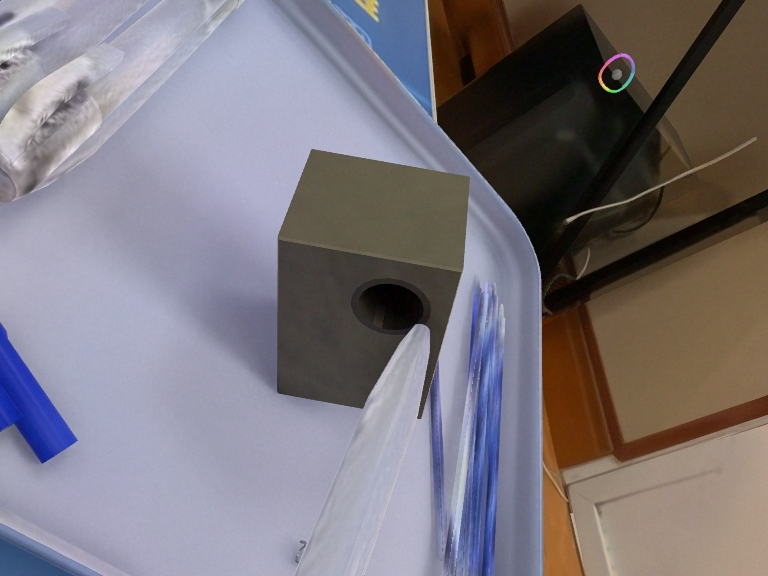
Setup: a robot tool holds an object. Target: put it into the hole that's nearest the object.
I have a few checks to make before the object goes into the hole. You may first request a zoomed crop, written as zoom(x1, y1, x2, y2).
zoom(250, 230, 530, 510)
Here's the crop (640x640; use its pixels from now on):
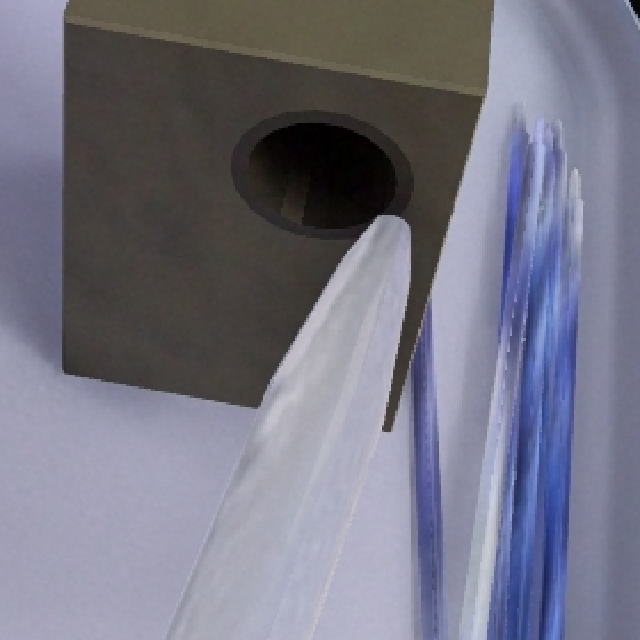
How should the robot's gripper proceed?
Swing the object's tail end 11° right and 7° towards the camera, pivoting on its leading end. Move the object 6.5 mm left and 3.9 mm towards the camera. Then slide it straight in.
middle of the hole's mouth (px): x=321, y=177
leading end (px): x=392, y=226
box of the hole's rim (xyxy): [246, 122, 397, 228]
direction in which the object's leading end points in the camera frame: [0.32, -0.73, 0.60]
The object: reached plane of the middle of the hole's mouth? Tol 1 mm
yes
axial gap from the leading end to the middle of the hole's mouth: 0.7 mm
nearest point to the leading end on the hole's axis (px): x=320, y=183
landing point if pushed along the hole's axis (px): x=393, y=220
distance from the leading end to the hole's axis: 7.6 mm
